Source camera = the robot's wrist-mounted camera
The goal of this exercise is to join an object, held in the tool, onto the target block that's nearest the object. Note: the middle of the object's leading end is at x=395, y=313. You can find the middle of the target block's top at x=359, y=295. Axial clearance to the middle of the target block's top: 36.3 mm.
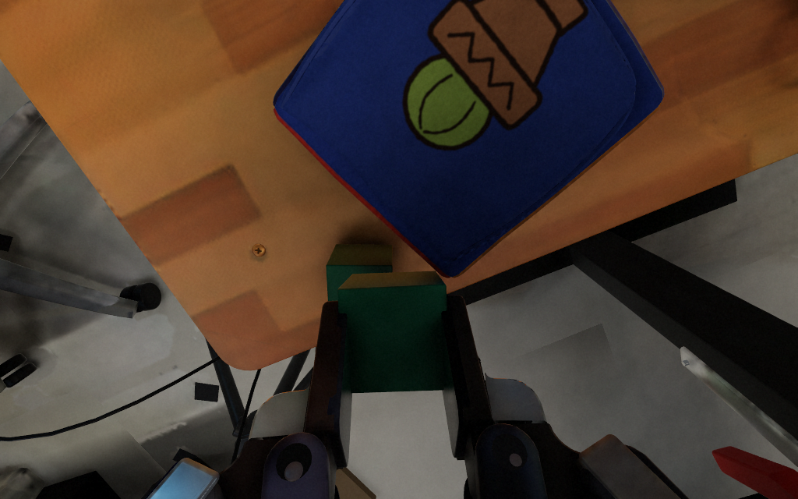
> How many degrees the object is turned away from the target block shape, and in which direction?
2.7° counterclockwise

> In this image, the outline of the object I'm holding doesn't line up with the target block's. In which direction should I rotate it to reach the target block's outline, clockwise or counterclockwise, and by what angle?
Clockwise, 2.7°.

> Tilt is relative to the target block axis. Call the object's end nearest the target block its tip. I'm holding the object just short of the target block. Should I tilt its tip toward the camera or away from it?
Toward the camera.

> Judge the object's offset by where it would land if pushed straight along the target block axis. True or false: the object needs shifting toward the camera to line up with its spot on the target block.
False

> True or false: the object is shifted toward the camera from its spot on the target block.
True

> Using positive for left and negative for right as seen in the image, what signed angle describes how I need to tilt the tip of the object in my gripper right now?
2.6°

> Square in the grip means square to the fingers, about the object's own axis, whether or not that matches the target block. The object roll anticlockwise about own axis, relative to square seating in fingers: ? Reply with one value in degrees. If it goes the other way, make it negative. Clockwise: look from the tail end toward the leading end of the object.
-0.1

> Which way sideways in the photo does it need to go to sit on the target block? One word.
left

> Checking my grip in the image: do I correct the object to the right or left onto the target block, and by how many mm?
Left, 15 mm
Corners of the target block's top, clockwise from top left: x=325, y=264, x=392, y=265, x=392, y=324, x=328, y=323
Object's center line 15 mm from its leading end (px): x=394, y=325
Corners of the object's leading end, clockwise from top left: x=351, y=273, x=436, y=270, x=438, y=353, x=355, y=356
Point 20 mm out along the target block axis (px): x=355, y=318
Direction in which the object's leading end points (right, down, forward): [0.00, -0.07, 1.00]
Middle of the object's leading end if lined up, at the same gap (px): x=351, y=341
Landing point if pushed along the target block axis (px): x=395, y=272
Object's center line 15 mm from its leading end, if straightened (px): x=395, y=337
